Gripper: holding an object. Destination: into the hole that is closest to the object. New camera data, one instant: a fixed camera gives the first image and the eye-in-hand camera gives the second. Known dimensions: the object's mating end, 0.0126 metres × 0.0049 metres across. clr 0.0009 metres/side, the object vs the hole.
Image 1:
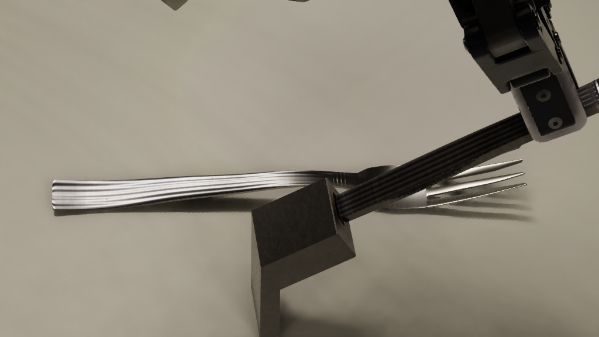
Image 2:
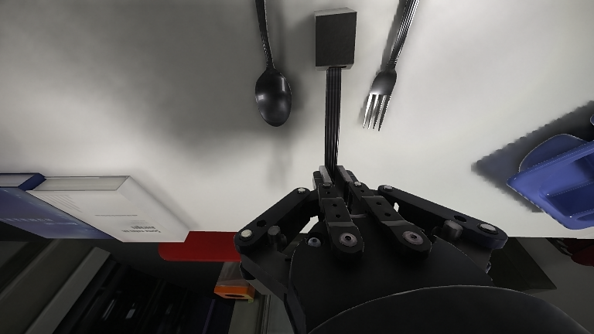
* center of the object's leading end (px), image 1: (339, 209)
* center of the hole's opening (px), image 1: (338, 209)
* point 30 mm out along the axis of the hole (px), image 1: (407, 178)
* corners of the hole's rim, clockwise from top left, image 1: (332, 190), (339, 200), (345, 227), (337, 218)
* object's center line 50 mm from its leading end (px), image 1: (455, 158)
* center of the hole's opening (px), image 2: (337, 67)
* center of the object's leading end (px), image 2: (334, 68)
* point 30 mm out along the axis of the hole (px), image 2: (336, 105)
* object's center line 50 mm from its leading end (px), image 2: (331, 131)
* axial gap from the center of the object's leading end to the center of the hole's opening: 1.3 mm
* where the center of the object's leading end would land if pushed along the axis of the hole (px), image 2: (334, 66)
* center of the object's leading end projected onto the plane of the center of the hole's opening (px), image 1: (336, 210)
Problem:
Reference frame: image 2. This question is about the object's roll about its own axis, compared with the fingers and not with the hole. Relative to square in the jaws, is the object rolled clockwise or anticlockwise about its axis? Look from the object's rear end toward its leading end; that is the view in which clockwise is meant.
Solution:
anticlockwise
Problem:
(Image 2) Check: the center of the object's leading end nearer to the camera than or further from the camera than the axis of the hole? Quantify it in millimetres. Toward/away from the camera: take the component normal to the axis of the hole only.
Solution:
nearer, 2.9 mm
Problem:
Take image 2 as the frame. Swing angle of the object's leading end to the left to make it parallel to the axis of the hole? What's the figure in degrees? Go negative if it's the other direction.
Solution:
0
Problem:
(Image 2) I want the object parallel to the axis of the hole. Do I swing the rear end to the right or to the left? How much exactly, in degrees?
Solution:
0°
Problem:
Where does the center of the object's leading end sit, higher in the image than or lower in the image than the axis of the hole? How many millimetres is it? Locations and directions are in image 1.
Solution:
lower, 0.4 mm
